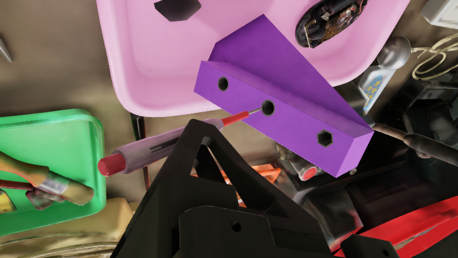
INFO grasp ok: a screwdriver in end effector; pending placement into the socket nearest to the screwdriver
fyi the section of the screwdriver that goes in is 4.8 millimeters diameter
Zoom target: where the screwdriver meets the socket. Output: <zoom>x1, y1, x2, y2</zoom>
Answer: <zoom>200, 60, 300, 160</zoom>
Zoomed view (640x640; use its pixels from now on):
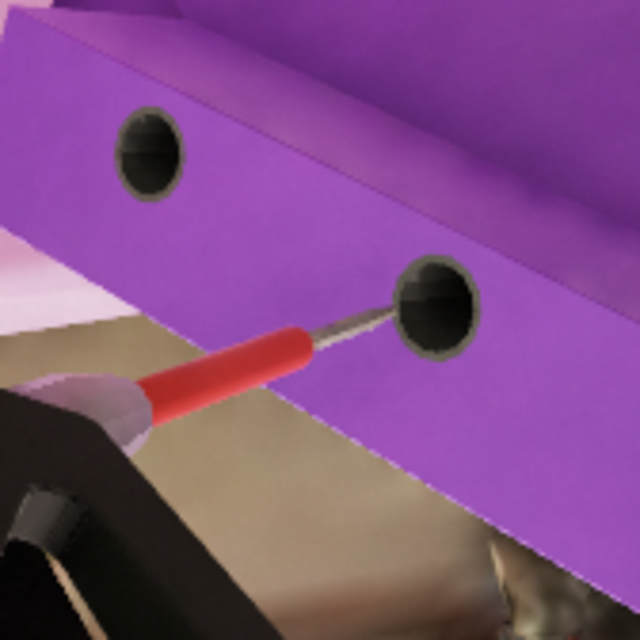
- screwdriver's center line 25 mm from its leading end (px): x=281, y=352
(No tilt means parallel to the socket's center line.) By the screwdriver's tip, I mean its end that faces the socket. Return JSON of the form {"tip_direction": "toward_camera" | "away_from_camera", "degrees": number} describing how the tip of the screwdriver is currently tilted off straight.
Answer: {"tip_direction": "away_from_camera", "degrees": 7}
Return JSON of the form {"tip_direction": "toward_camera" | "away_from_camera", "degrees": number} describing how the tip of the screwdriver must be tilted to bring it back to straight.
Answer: {"tip_direction": "toward_camera", "degrees": 7}
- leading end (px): x=393, y=309
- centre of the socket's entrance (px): x=435, y=307
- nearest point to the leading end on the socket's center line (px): x=419, y=309
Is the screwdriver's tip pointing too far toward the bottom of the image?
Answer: No
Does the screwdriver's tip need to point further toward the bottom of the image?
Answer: Yes
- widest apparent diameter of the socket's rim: 90 px
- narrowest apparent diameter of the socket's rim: 74 px
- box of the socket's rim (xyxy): [398, 263, 473, 352]
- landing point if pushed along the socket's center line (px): x=410, y=308
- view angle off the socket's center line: 35 degrees
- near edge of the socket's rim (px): x=473, y=304
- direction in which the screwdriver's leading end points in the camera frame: [0.55, -0.23, 0.80]
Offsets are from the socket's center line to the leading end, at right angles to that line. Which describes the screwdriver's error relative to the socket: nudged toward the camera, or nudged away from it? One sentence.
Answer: It's nudged away from the camera.
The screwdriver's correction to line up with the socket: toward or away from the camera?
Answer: Toward
